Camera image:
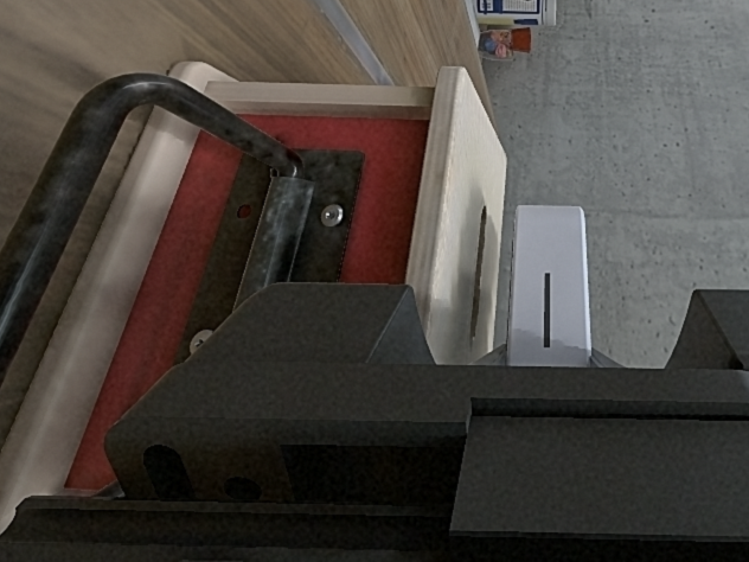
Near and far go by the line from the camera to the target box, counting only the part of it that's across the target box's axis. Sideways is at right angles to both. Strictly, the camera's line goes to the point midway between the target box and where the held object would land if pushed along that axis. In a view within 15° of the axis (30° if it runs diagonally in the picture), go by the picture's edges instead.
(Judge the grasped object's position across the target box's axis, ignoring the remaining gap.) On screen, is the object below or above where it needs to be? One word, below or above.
below
